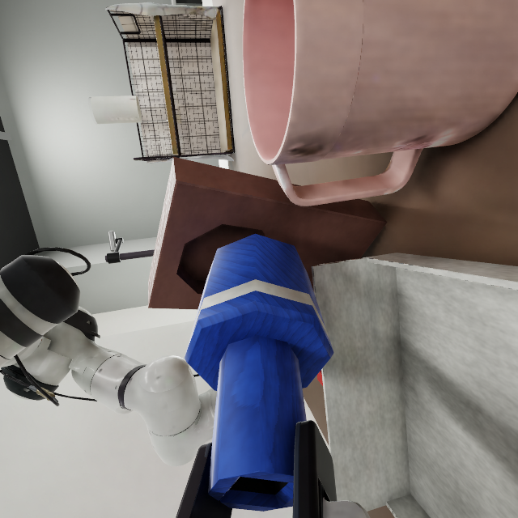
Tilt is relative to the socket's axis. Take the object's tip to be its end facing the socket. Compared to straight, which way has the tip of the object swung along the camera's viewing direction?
Away from the camera
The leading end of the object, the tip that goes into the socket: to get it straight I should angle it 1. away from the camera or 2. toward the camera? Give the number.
2
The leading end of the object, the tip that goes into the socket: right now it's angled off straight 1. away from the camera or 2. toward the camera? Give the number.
1
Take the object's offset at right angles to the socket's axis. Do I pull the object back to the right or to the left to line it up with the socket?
left
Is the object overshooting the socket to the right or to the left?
right
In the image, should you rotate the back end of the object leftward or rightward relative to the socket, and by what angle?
Rightward, 11°
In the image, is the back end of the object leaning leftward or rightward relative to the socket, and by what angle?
Leftward, 11°
